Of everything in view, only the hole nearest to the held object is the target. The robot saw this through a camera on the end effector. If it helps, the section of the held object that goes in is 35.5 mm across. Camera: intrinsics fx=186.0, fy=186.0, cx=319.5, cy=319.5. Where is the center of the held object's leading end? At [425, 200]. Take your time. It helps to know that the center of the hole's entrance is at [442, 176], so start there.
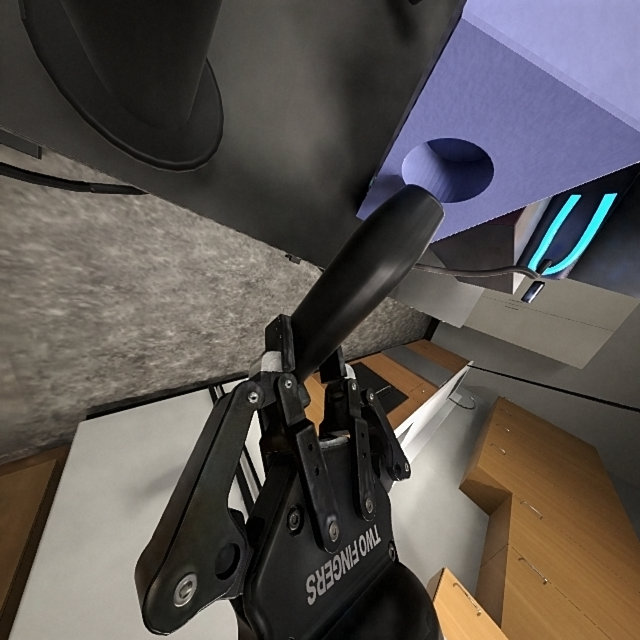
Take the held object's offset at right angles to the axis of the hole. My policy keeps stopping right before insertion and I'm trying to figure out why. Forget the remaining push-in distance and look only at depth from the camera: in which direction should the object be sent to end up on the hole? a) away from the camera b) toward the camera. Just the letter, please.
b
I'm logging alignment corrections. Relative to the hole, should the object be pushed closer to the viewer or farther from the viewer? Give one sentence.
It should be pushed closer to the viewer.
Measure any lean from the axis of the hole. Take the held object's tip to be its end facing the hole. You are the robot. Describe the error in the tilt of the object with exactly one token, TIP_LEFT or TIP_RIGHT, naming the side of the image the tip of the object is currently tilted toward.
TIP_RIGHT
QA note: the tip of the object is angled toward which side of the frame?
Right
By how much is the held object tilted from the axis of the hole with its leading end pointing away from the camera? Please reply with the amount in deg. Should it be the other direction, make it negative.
-13
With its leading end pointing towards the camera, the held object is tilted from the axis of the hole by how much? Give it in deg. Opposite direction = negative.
13
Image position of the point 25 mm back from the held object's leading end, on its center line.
[388, 244]
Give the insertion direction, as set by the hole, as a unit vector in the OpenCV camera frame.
[0.42, -0.90, -0.16]
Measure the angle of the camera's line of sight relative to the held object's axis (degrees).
74
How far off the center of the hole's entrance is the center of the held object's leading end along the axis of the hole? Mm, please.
9 mm
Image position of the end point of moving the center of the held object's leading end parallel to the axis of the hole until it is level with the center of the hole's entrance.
[434, 182]
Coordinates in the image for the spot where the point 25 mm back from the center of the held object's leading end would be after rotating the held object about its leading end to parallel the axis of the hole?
[400, 248]
